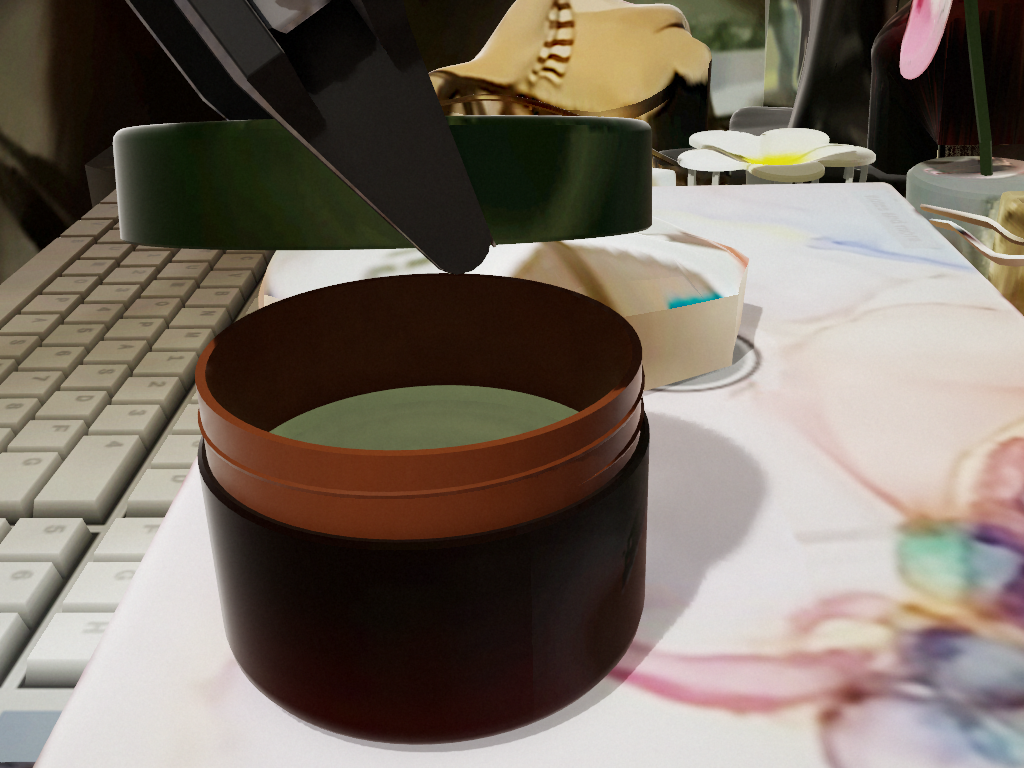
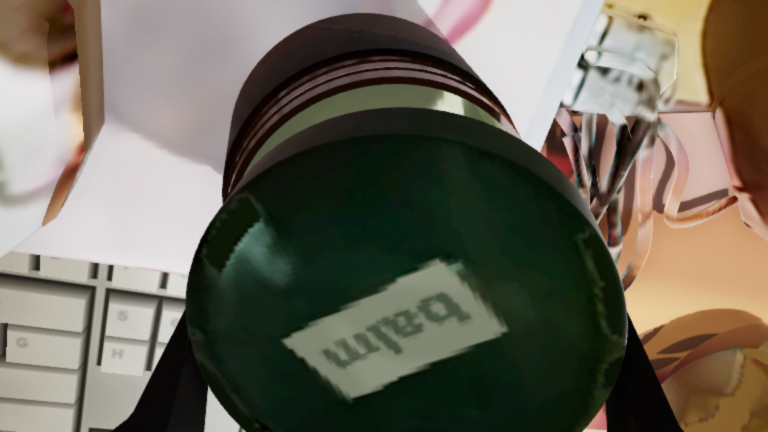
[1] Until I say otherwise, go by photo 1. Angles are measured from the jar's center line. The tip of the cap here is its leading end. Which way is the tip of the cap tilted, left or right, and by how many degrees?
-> Left, 2 degrees

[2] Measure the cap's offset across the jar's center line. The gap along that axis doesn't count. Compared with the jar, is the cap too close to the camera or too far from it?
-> Too close

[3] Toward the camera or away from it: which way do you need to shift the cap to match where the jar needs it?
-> Away

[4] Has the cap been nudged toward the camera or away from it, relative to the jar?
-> Toward it

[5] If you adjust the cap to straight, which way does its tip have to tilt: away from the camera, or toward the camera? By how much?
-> Away from the camera, 15 degrees

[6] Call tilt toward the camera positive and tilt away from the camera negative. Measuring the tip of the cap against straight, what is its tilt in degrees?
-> +15°

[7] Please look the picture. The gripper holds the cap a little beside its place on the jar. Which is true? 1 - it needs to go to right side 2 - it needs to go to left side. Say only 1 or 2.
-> 1

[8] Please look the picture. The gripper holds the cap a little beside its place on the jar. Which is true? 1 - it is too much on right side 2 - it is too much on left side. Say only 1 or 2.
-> 2

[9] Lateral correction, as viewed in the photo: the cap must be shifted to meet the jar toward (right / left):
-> Right
